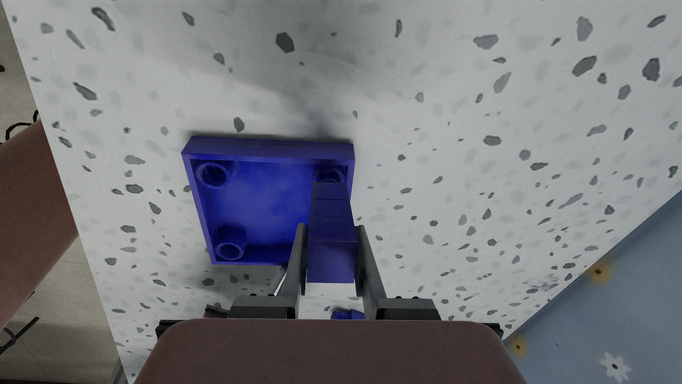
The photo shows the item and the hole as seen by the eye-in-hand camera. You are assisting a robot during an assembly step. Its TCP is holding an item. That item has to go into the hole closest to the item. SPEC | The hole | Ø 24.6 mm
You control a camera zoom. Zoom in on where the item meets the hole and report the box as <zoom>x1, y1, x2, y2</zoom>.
<zoom>260, 130, 390, 260</zoom>
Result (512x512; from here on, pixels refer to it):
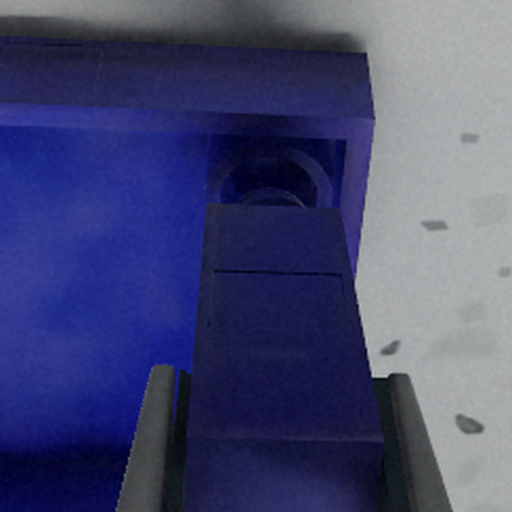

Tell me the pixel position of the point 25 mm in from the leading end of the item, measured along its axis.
(270, 265)

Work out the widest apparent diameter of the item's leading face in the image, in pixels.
84 px

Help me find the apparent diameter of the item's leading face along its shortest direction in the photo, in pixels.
78 px

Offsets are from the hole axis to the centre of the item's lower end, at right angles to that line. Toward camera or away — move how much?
2.2 mm away from the camera.

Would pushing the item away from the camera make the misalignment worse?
No

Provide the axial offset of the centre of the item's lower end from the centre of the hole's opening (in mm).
14.4 mm

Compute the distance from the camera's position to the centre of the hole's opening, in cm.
32.4 cm

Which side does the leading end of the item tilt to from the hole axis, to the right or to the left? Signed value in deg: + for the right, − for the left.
-1

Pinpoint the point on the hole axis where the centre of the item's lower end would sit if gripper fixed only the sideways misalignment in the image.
(269, 232)

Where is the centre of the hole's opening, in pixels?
(268, 197)

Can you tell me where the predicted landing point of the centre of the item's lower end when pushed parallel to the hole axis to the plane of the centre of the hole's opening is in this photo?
(268, 190)

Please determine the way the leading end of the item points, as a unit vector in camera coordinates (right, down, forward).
[-0.05, -0.38, 0.92]

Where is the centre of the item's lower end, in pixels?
(268, 225)

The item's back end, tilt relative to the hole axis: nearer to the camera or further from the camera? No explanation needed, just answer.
Nearer

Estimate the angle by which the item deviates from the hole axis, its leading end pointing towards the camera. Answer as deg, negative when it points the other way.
-17

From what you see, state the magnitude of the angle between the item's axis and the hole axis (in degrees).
17°
